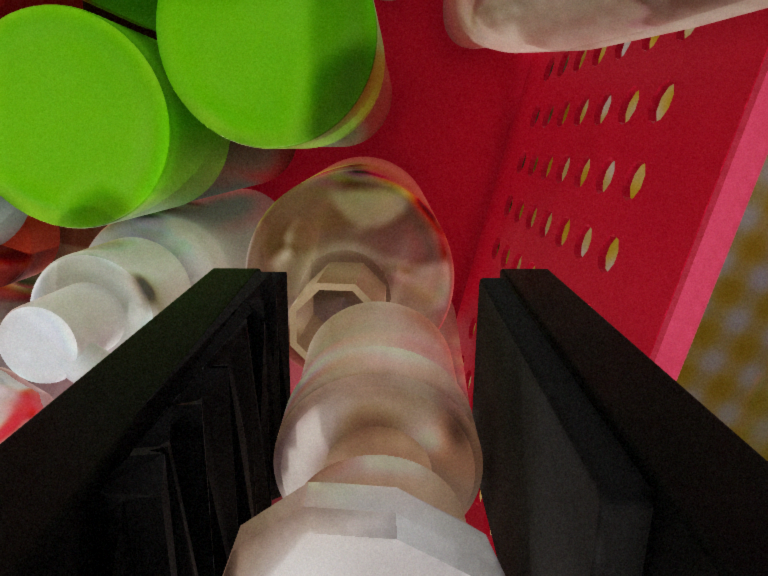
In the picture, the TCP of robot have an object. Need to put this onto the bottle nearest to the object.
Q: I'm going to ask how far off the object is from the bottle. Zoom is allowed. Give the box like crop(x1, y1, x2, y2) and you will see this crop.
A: crop(130, 126, 580, 576)
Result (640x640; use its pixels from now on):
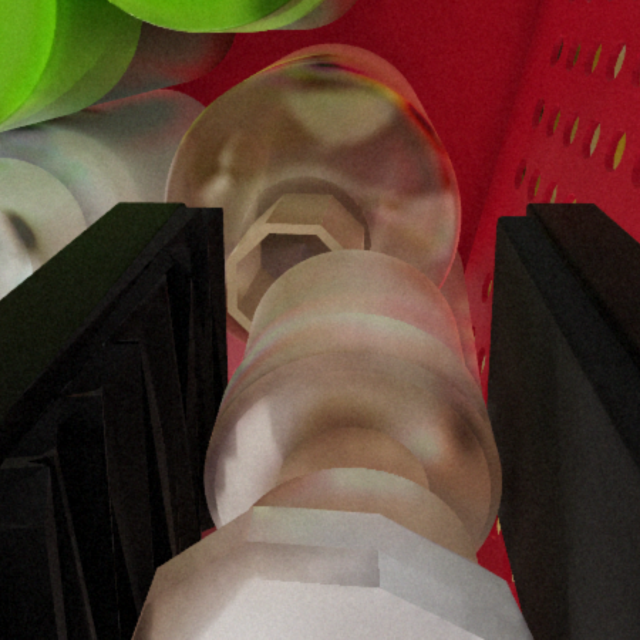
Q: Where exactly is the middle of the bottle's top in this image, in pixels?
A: [292, 289]
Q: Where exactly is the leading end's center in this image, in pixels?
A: [354, 348]
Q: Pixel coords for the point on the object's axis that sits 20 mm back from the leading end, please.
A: [347, 449]
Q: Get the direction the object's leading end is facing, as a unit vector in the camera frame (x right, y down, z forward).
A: [0.02, -0.31, 0.95]
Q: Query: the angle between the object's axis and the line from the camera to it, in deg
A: 27
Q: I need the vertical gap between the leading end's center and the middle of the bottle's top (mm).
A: 23.3
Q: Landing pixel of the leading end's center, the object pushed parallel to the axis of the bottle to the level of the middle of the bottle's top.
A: [362, 284]
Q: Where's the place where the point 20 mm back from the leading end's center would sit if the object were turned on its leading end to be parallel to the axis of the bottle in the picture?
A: [343, 435]
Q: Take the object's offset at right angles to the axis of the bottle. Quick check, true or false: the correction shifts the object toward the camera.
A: False
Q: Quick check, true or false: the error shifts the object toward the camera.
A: True
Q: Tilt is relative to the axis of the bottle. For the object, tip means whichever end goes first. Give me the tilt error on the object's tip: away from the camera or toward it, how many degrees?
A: Toward the camera, 4°
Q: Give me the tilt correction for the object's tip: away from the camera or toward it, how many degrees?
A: Away from the camera, 4°
